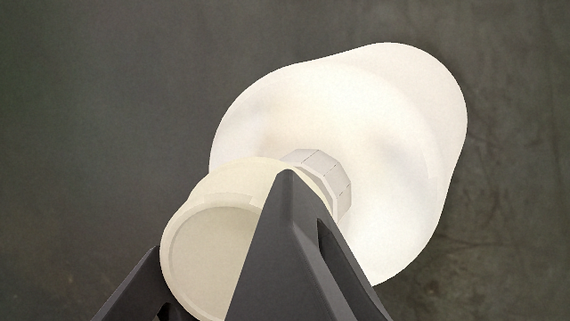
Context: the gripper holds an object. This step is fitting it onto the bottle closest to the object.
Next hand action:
Swing the object's back end 6° left and 4° toward the top of the picture, pivoting on its leading end. Shift the object 4.0 mm left and 7.1 mm toward the bottom of the picture. Then push it straight on.
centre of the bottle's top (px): (291,208)
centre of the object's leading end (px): (260,225)
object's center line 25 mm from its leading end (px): (233,268)
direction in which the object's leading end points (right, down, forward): [0.21, -0.29, 0.93]
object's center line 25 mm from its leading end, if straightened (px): (221,260)
